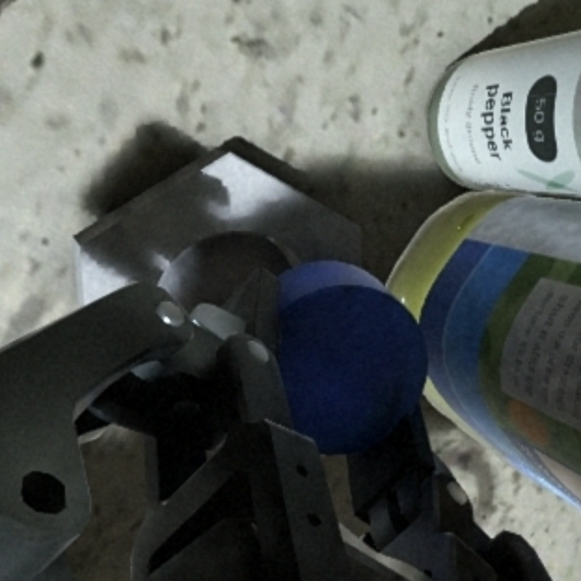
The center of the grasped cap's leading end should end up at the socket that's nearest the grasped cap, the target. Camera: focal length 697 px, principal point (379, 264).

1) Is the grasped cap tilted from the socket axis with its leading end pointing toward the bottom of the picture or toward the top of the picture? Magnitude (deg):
3.4 degrees up

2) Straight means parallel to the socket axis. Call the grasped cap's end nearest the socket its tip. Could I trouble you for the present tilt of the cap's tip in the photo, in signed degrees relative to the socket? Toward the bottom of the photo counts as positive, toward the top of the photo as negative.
-3.4°

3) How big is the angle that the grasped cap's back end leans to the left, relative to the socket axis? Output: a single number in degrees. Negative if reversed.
+12.6

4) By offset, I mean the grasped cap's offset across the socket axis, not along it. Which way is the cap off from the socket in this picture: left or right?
right

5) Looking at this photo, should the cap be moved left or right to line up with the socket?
It should be moved left.

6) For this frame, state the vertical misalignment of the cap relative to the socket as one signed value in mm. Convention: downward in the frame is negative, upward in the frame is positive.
-3.7 mm

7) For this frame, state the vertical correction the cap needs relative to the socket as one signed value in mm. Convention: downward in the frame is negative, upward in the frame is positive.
+3.7 mm
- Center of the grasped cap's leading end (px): (322, 337)
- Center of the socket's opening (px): (237, 315)
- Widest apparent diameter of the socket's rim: 172 px
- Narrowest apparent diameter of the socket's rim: 158 px
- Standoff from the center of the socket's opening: 18.5 mm
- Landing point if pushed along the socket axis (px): (296, 320)
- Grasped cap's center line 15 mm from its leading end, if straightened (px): (346, 352)
